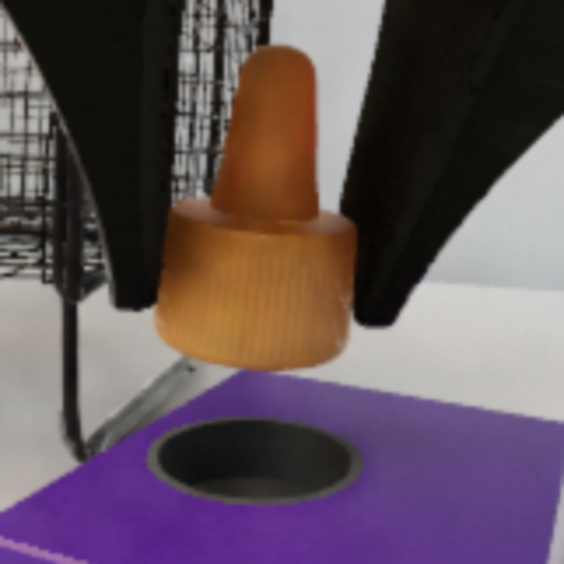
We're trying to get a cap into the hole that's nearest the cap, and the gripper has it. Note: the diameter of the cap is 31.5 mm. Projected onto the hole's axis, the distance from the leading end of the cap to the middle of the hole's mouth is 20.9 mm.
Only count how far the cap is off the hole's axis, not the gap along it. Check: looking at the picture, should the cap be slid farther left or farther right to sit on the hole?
Farther right

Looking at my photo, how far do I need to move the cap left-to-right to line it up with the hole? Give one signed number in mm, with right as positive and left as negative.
+1.6 mm

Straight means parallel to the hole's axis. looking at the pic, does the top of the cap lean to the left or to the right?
right

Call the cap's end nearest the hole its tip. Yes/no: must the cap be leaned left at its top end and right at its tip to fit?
yes

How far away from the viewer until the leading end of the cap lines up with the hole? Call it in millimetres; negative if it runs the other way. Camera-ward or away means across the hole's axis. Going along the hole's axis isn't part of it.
+1.7

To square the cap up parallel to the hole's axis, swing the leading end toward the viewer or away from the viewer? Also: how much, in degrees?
toward, 5 deg

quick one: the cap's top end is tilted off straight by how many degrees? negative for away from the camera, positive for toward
+5°
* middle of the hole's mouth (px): (255, 455)
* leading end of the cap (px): (250, 333)
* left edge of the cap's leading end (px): (153, 323)
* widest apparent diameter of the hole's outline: 195 px
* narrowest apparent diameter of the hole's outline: 79 px
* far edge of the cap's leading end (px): (253, 304)
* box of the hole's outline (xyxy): [157, 420, 352, 499]
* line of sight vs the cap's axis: 71 deg
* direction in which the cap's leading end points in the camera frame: [-0.11, 0.98, 0.18]
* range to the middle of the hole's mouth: 14.2 cm
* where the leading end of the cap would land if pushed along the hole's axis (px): (245, 459)
